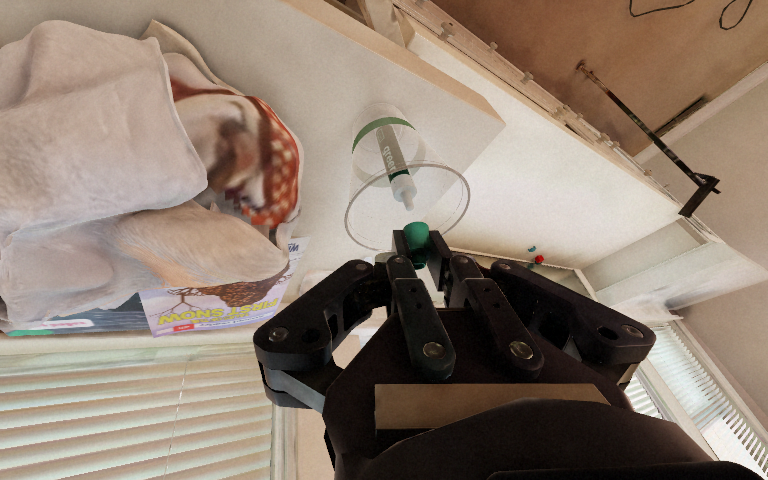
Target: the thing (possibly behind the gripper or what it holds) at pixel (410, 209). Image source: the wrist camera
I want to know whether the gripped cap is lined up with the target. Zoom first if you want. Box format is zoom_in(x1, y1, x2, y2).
zoom_in(370, 190, 470, 290)
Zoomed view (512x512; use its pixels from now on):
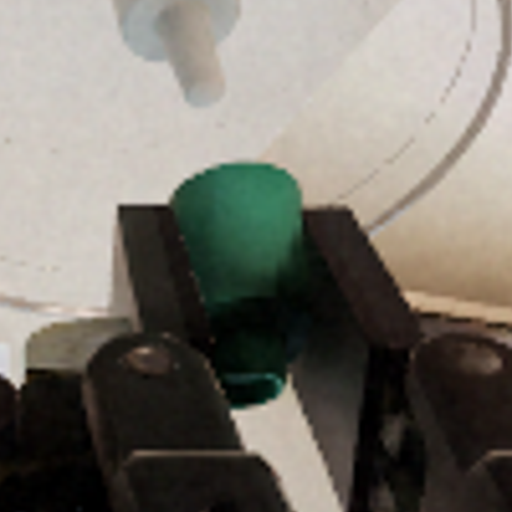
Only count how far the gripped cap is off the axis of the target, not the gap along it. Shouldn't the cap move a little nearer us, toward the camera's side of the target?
No
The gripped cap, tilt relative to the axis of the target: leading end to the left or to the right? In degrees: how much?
13° right
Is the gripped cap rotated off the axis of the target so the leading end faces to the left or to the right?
Right
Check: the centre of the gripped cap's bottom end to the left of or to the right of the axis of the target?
Left
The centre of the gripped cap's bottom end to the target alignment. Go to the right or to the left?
Right
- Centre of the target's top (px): [208, 101]
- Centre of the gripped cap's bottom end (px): [232, 198]
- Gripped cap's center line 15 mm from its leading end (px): [238, 299]
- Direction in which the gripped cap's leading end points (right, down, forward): [0.02, -0.85, 0.53]
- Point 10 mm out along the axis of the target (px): [228, 156]
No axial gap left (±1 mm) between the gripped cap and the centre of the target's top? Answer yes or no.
No
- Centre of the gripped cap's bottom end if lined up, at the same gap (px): [246, 209]
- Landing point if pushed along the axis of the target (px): [195, 89]
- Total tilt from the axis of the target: 13°
